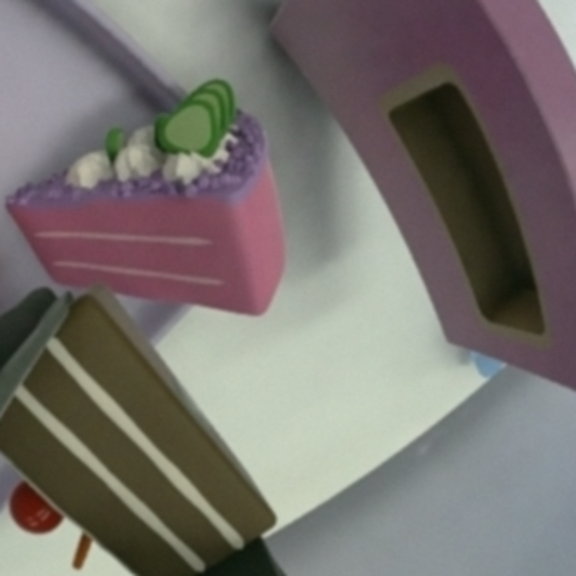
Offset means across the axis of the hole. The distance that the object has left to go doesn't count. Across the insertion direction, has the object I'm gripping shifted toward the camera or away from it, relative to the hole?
It has shifted away from the camera.
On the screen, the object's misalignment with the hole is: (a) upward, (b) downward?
(a) upward
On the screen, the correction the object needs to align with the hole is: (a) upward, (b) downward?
(b) downward
